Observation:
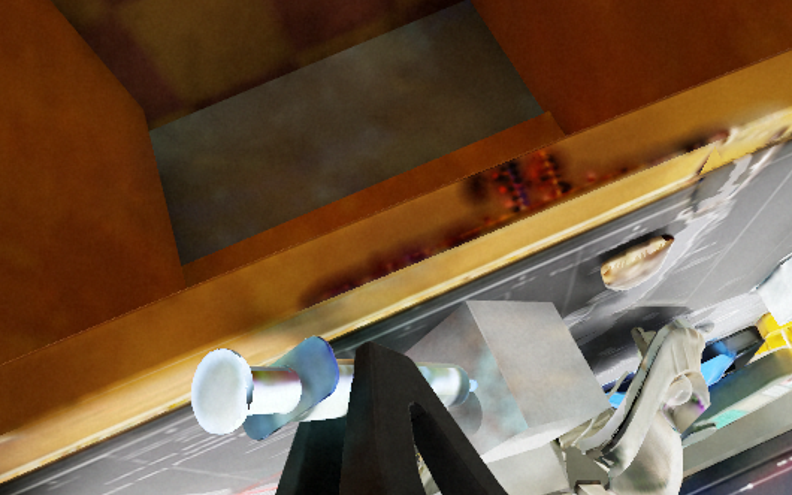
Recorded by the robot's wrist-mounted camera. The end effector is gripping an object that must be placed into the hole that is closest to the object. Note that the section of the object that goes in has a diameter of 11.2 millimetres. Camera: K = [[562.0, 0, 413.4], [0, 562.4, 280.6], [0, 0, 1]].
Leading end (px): [472, 384]
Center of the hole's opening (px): [462, 411]
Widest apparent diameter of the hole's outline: 52 px
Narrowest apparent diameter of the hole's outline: 38 px
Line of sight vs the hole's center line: 41°
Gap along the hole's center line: 6.5 mm
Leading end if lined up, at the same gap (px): [447, 414]
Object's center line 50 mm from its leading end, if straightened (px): [327, 405]
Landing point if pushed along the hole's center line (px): [486, 382]

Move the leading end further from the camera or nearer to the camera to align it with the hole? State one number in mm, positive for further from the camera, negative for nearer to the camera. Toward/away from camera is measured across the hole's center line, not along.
11.2

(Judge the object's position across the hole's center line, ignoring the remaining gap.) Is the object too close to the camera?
Yes.

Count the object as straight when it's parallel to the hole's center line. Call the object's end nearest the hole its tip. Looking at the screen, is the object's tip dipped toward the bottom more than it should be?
Yes

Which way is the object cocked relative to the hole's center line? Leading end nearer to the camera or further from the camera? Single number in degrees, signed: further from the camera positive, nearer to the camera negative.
13

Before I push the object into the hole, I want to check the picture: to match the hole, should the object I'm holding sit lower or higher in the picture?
lower
